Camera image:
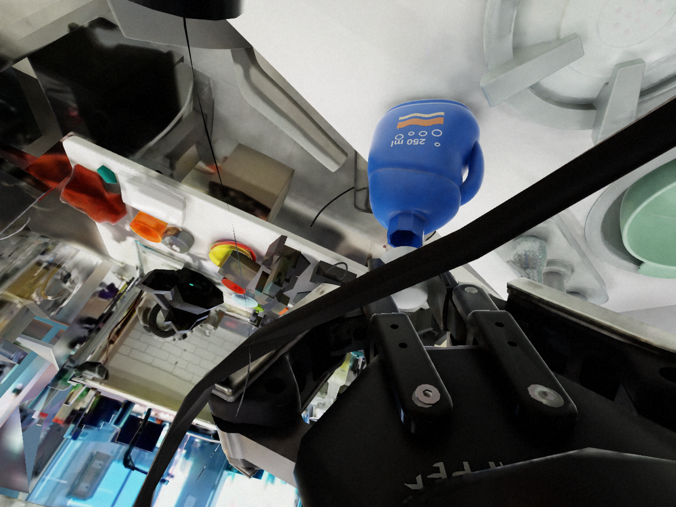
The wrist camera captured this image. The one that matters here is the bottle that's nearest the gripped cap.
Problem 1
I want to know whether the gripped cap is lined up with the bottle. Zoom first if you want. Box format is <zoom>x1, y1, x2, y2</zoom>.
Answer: <zoom>340, 200, 470, 330</zoom>
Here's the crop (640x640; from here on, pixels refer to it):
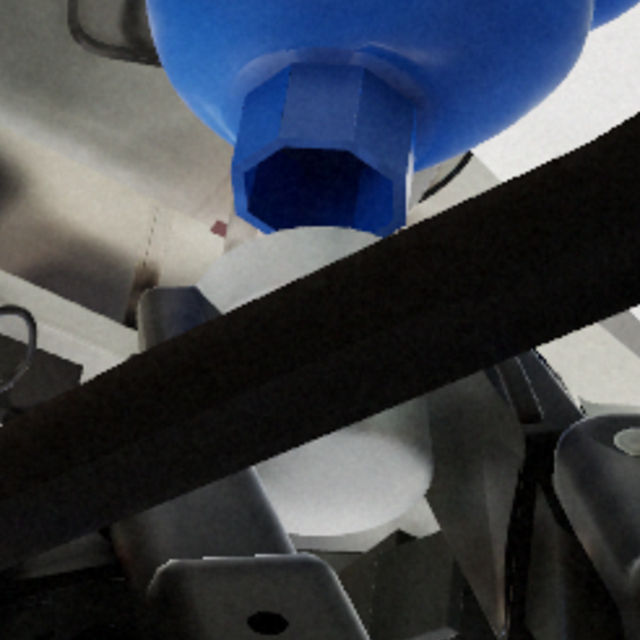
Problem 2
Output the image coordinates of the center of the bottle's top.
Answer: [318, 197]
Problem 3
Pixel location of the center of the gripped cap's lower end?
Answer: [306, 301]
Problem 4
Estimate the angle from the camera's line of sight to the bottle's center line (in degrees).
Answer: 50°
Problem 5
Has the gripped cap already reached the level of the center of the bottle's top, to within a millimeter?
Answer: no
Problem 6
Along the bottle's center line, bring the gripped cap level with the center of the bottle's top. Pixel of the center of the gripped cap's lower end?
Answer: [319, 221]
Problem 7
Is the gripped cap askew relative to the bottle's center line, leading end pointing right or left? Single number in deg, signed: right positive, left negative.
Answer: -14
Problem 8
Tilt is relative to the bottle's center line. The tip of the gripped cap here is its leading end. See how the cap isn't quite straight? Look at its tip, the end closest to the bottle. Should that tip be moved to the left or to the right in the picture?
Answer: Right
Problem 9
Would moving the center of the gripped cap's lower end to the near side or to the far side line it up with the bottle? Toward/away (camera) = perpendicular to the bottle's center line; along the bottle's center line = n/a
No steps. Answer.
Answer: near side
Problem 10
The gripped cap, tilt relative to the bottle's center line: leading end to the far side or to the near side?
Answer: far side
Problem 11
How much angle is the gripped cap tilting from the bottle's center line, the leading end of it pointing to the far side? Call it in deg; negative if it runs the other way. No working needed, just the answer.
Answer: 4
